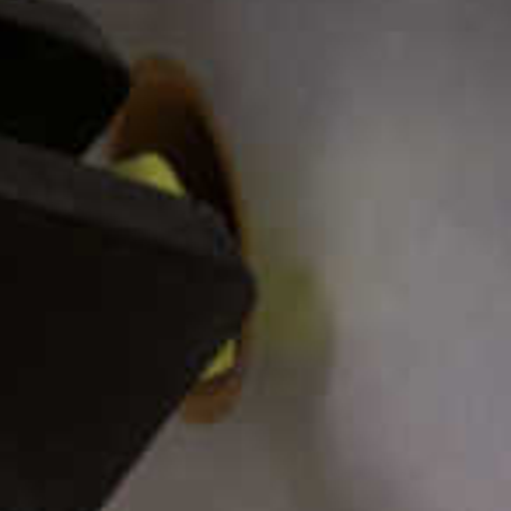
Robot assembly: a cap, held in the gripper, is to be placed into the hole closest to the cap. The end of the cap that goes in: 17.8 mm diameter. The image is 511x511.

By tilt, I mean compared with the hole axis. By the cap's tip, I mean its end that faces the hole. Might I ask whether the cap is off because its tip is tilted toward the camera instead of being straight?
Yes
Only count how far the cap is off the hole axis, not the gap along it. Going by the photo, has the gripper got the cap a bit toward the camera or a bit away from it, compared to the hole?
A bit toward the camera, 12 mm.
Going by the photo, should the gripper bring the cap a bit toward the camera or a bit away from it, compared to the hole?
A bit away from the camera, 12 mm.
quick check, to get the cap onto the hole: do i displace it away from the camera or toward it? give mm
away from the camera, 12 mm
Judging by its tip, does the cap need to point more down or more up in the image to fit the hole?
down
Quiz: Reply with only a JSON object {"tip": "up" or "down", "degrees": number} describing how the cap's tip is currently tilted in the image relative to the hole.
{"tip": "up", "degrees": 12}
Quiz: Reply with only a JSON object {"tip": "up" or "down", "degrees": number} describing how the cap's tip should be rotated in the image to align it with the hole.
{"tip": "down", "degrees": 12}
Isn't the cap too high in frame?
No
